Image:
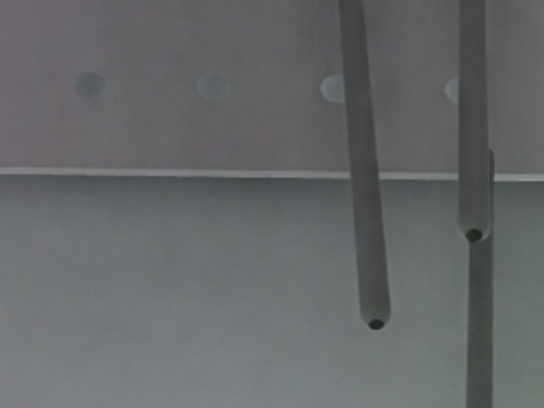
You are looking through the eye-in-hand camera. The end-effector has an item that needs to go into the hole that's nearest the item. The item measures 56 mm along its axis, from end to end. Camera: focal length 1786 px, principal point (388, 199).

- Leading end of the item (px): (482, 150)
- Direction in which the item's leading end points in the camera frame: [0.05, -0.67, 0.74]
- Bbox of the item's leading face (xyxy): [471, 141, 494, 159]
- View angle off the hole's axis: 31°
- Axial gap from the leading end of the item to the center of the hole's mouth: 12.6 mm
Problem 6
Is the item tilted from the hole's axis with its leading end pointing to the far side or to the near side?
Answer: Near side
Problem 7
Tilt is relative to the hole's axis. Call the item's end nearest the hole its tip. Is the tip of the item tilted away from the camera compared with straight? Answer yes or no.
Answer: no
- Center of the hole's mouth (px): (461, 90)
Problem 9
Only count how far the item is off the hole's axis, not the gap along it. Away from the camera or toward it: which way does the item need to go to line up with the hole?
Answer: away
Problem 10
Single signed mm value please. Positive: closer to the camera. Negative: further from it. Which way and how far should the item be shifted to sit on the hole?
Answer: -2.3
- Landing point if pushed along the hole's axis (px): (481, 64)
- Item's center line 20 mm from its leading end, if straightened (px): (485, 321)
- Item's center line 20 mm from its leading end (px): (480, 351)
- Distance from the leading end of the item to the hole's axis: 2.8 mm
